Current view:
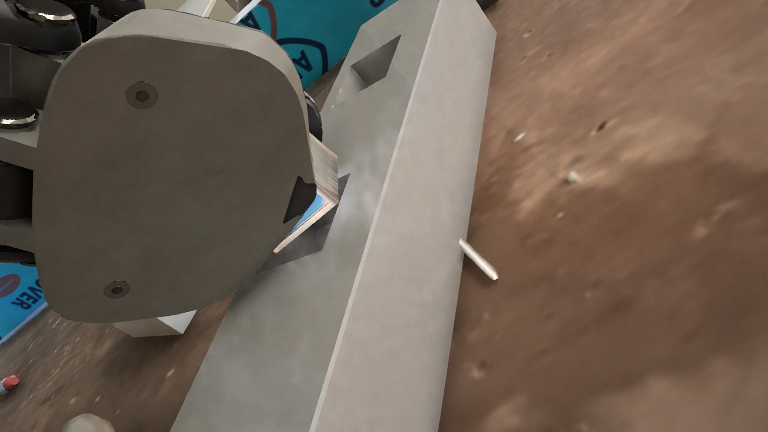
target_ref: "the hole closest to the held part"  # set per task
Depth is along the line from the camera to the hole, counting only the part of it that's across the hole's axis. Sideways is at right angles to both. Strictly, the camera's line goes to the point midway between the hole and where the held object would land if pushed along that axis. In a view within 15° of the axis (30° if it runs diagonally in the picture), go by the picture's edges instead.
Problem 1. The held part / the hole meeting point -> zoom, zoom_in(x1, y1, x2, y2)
zoom_in(220, 120, 470, 370)
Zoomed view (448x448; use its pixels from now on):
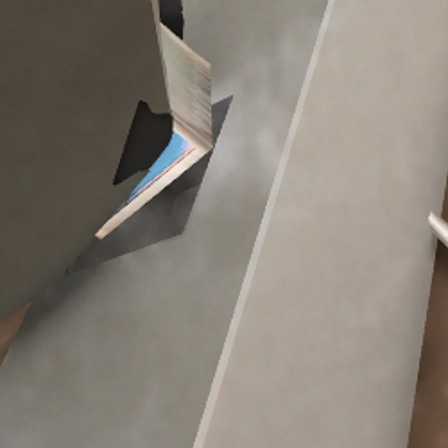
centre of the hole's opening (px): (150, 184)
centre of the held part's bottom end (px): (157, 148)
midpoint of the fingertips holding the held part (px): (194, 88)
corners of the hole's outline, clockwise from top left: (123, 145), (234, 94), (182, 233), (64, 276)
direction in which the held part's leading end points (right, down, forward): [0.66, 0.59, 0.47]
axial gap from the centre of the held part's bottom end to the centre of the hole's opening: 2.1 mm
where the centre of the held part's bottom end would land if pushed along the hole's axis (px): (168, 158)
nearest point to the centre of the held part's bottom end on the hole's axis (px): (138, 174)

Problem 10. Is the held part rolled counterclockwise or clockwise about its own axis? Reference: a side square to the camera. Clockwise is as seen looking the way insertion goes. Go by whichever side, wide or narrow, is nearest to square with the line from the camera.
clockwise

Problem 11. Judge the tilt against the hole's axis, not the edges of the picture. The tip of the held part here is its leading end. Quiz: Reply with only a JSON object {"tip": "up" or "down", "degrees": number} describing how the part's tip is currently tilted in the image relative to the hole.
{"tip": "up", "degrees": 3}

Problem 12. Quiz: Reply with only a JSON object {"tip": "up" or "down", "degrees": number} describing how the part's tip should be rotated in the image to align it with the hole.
{"tip": "down", "degrees": 3}

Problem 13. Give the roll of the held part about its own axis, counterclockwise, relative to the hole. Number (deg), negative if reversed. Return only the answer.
22

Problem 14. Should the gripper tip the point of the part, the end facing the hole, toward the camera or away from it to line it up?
Away from it

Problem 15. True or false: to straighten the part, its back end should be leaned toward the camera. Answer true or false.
true

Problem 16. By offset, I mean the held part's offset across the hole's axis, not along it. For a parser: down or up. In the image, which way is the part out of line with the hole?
up

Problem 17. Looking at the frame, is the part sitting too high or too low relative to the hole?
Too high
